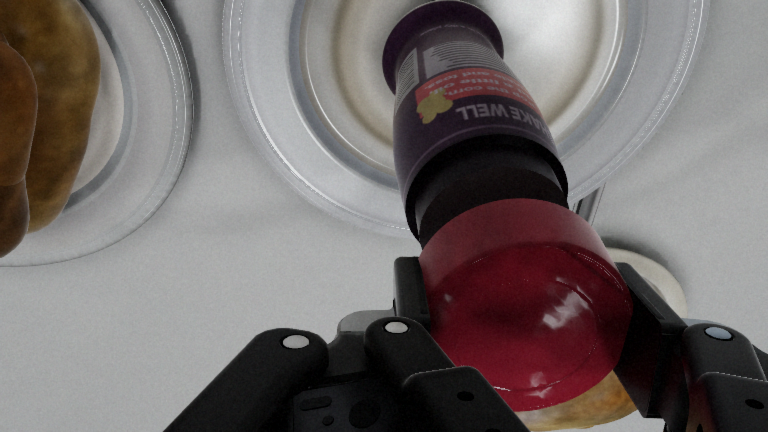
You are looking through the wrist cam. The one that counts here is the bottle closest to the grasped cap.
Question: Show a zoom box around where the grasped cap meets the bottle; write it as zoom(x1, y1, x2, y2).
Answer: zoom(380, 80, 720, 420)
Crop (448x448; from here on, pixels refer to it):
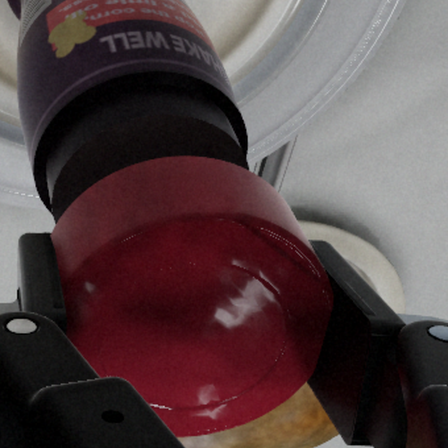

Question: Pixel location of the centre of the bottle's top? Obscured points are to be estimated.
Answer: [150, 196]

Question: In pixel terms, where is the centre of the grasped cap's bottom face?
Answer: [170, 267]

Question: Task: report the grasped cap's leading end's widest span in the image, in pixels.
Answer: 261 px

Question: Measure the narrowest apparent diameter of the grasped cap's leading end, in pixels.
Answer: 207 px

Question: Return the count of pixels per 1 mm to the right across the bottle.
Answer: 4.8

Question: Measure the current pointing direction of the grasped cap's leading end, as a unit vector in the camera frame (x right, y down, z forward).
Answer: [-0.01, -0.50, 0.87]

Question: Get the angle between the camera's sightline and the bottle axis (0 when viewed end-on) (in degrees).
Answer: 42°

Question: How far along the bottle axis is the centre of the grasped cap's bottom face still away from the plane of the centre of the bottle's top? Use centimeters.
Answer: 2.09 cm

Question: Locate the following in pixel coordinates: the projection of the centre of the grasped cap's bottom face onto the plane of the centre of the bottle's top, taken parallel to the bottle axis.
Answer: [149, 197]

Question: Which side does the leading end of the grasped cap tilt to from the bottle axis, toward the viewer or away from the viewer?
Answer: Away
